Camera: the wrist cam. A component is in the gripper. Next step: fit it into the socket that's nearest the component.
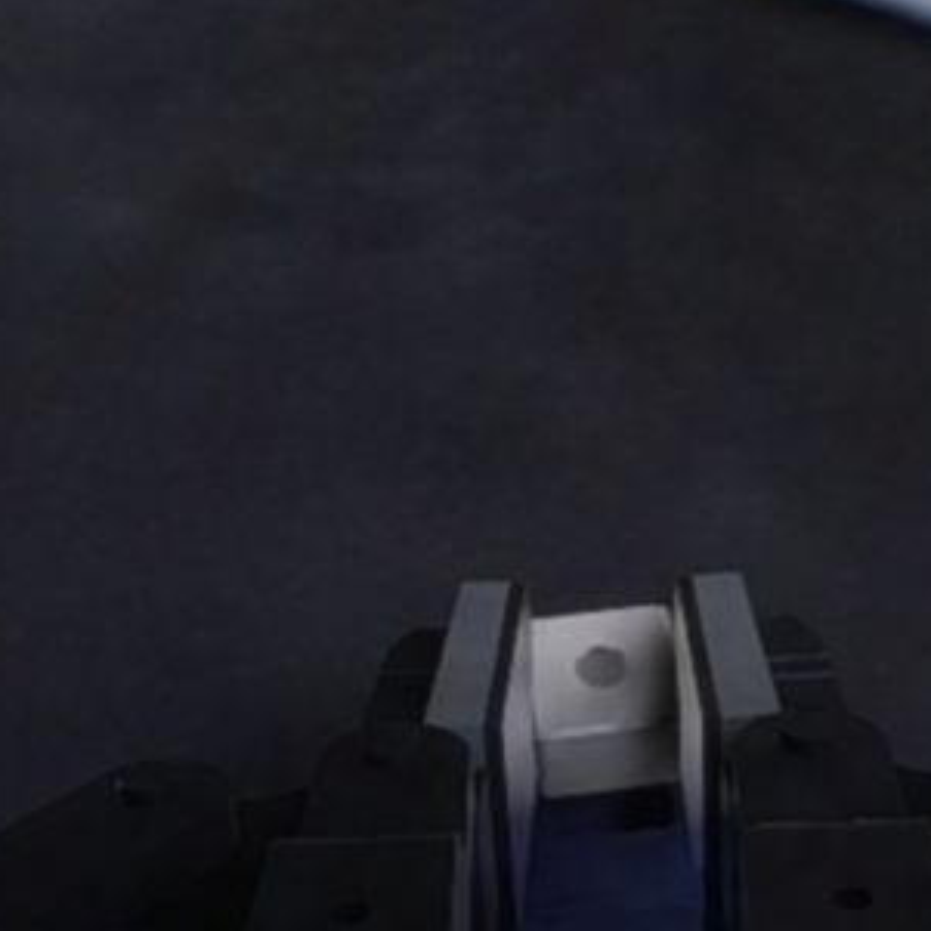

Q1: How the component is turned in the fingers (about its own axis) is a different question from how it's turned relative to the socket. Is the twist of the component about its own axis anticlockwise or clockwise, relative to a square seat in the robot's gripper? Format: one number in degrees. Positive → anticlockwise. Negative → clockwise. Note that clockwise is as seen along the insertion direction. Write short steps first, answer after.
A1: Across its leading end, its midline runs from (533, 741) to (678, 722)
Square in the fingers, that would run from (533, 735) to (679, 728)
So it's rolled about 6° anticlockwise
=> 6

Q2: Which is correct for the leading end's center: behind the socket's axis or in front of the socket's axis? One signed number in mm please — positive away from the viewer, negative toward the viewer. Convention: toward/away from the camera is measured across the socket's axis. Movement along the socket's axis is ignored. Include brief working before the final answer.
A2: Leading end at (606, 732), socket at (595, 763)
Gap along the axis ≈ 2.4 mm
Pushed straight in, it lands at (607, 742)
Its miss has a component of 20.5 px away from the viewer
Scale that way ≈ 7.73 px/mm
Offset = 20.5 / 7.73 = 2.7 mm
=> 2.7

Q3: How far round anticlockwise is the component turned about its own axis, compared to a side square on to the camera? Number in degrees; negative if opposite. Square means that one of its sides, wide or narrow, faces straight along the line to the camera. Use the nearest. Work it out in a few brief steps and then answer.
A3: Across its leading end, its midline runs from (533, 741) to (678, 722)
Square to the camera, that would run from (533, 737) to (679, 726)
So it's rolled about 4° anticlockwise
=> 4

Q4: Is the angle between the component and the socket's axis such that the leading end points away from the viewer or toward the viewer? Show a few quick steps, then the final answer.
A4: If it were straight, the component would be seen about 28° from end-on
It's seen about 36° from end-on
Its top leans 36 - 28 = 8° away from the viewer, so its leading end points toward the viewer
=> toward

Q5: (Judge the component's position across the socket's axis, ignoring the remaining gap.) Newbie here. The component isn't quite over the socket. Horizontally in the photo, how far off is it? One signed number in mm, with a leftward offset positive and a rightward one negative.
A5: -1.5 mm

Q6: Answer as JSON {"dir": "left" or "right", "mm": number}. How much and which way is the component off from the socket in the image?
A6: {"dir": "right", "mm": 1.5}

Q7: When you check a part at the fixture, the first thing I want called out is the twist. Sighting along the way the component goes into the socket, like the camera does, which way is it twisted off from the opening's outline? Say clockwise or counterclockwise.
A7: counterclockwise

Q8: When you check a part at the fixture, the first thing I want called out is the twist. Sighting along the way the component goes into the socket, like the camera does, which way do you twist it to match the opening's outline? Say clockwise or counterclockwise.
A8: clockwise

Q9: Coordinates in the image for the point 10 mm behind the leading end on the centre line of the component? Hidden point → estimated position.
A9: (602, 678)

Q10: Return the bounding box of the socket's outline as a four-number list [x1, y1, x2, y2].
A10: [517, 693, 677, 836]

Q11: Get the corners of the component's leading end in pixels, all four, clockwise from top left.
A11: (526, 684), (667, 666), (690, 782), (540, 801)

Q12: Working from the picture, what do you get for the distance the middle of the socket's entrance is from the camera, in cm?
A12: 17.1 cm

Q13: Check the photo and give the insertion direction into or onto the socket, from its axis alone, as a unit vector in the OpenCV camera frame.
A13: [0.05, 0.65, 0.76]

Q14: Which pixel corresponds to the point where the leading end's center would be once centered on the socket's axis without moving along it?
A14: (594, 753)

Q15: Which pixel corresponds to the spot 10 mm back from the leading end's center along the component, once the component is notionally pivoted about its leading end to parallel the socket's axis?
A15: (603, 688)
